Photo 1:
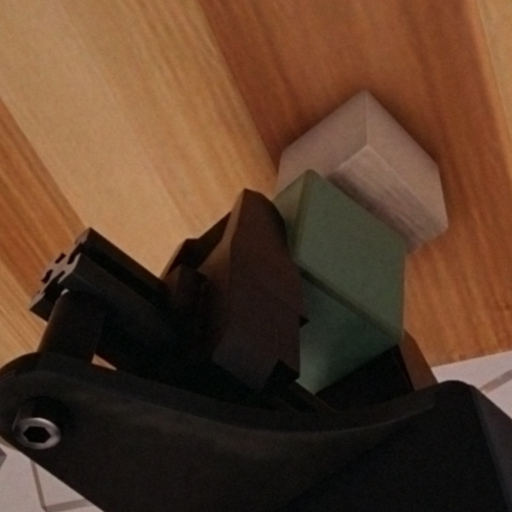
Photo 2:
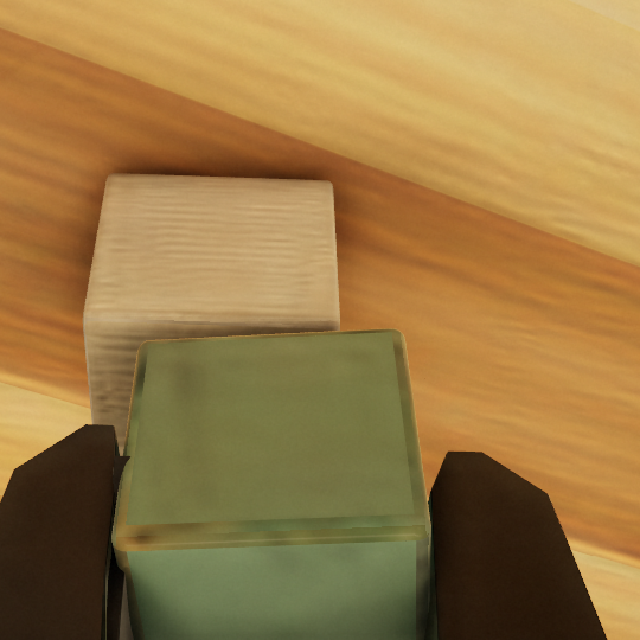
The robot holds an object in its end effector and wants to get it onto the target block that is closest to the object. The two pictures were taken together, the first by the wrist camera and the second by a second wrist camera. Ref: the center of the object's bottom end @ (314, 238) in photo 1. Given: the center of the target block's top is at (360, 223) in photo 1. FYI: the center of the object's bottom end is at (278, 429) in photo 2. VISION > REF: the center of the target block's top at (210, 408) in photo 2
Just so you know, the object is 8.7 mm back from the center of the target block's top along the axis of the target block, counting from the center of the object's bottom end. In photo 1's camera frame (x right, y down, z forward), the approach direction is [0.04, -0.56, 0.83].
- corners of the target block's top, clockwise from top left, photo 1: (269, 215), (367, 144), (451, 230), (354, 291)
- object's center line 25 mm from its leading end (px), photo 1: (300, 323)
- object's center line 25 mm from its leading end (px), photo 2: (278, 605)
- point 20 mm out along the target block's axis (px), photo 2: (203, 542)
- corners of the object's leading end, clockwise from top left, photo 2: (136, 335), (404, 321), (405, 513), (170, 523)
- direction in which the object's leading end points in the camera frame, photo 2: [0.02, -0.61, 0.80]
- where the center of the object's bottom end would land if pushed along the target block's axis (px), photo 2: (278, 374)
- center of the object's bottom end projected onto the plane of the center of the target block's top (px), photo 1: (316, 215)

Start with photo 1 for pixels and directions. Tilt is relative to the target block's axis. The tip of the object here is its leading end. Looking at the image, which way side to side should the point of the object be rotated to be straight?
Left

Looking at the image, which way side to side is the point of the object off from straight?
Right

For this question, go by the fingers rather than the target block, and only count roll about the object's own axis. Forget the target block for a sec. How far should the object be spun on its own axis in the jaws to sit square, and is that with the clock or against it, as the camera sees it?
6 degrees with the clock

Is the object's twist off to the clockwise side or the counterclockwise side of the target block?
counterclockwise

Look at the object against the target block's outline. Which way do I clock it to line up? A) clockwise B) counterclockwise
A

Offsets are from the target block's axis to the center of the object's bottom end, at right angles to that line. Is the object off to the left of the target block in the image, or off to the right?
It's off to the left.

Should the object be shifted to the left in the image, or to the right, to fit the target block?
It should be shifted to the right.

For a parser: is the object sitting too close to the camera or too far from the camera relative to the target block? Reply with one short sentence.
It is too close to the camera.

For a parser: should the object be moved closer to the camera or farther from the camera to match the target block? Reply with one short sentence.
It should be moved farther from the camera.

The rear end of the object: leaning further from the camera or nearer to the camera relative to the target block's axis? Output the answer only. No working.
further

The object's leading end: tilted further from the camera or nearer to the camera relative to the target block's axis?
nearer
